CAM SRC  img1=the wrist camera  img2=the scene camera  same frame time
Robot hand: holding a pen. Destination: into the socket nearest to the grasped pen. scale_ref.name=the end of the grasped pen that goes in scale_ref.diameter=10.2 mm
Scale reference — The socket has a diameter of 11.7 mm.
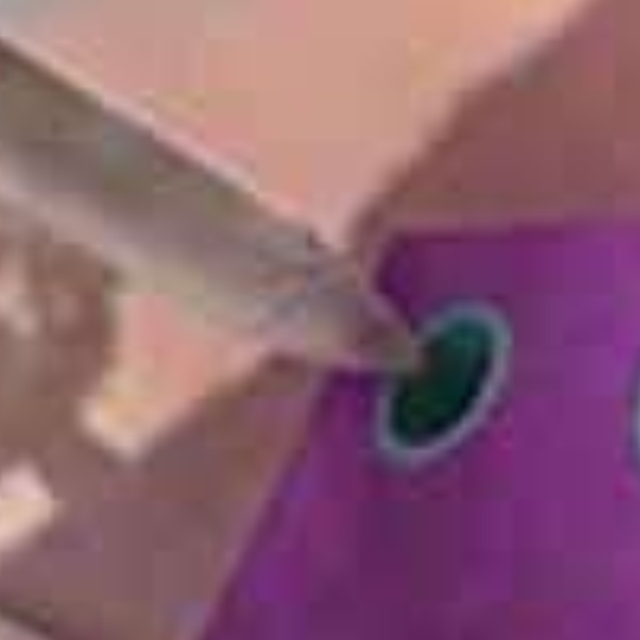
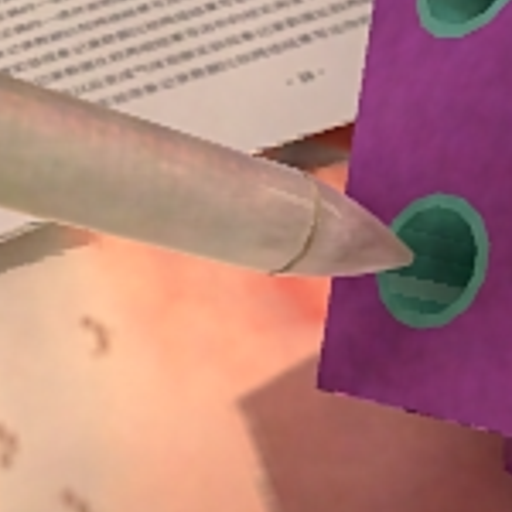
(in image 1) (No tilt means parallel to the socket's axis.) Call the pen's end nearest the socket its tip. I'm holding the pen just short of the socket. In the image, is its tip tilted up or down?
Up

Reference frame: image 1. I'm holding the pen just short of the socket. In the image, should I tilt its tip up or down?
Down

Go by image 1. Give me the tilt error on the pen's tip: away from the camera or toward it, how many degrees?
Away from the camera, 3°

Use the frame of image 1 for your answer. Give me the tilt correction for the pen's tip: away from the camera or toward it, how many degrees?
Toward the camera, 3°

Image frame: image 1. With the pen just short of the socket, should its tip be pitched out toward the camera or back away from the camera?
Out toward the camera
